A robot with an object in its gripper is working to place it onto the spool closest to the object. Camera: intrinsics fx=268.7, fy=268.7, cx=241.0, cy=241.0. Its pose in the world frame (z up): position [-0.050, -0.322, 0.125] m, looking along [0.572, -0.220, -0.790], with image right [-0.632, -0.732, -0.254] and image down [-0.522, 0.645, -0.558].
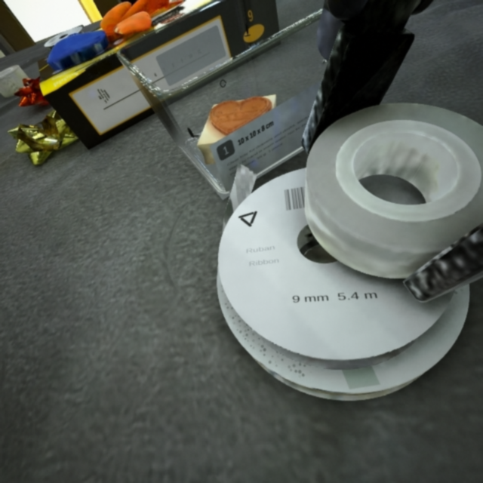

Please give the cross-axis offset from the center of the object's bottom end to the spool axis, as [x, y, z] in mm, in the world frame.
[8.5, 20.2, 0.0]

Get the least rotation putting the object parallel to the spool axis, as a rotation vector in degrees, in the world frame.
[2, 9, 0]

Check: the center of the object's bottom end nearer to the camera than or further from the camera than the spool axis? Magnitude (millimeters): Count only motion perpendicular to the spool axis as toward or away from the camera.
12.7 mm further

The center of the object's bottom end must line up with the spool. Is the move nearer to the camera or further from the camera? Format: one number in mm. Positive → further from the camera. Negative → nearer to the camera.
-12.7

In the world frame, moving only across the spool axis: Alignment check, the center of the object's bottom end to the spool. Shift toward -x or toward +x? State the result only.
+x

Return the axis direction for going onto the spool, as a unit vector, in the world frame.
[0.00, 0.00, -1.00]

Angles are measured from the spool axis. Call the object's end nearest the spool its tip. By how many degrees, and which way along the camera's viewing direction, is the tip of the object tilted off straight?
7° away from the camera

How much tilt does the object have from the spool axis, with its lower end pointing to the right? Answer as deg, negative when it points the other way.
-6

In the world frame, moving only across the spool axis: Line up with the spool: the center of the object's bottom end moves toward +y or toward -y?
+y
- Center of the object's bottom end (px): (381, 202)
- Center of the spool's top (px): (323, 240)
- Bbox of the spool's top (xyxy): [218, 164, 460, 359]
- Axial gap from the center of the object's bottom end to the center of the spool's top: 7.8 mm
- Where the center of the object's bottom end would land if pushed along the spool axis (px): (378, 217)
